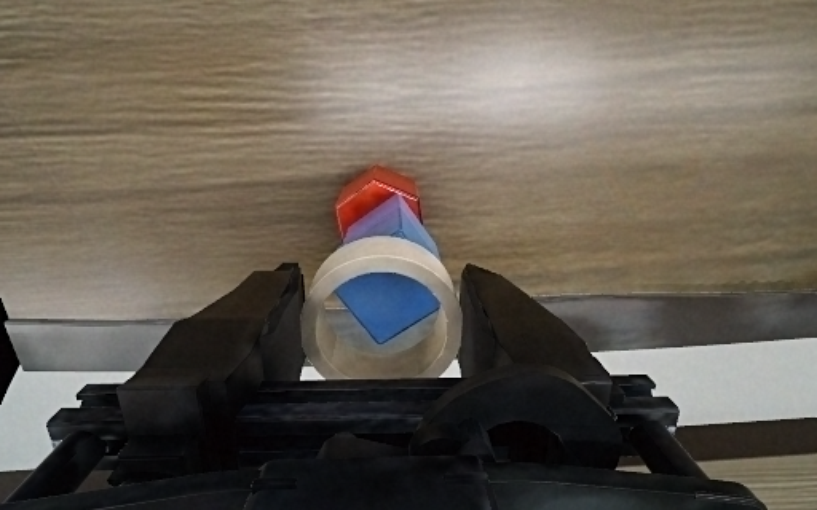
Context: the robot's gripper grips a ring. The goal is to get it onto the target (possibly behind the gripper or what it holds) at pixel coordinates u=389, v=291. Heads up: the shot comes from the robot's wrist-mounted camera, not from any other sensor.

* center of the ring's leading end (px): (382, 304)
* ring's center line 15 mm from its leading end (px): (382, 332)
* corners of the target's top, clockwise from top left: (322, 280), (401, 228), (454, 301), (379, 348)
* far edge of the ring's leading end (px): (381, 365)
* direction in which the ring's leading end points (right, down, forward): [-0.05, -0.35, 0.93]
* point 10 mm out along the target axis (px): (389, 306)
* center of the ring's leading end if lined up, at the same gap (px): (389, 312)
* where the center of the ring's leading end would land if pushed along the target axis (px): (383, 283)
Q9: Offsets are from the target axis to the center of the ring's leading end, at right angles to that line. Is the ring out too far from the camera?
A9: No
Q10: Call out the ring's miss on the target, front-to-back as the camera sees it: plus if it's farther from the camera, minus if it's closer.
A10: -2.6 mm
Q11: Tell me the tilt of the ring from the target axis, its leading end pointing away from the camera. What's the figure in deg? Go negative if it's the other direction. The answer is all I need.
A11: -0.6
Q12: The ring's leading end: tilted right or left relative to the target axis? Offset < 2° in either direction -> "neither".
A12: neither
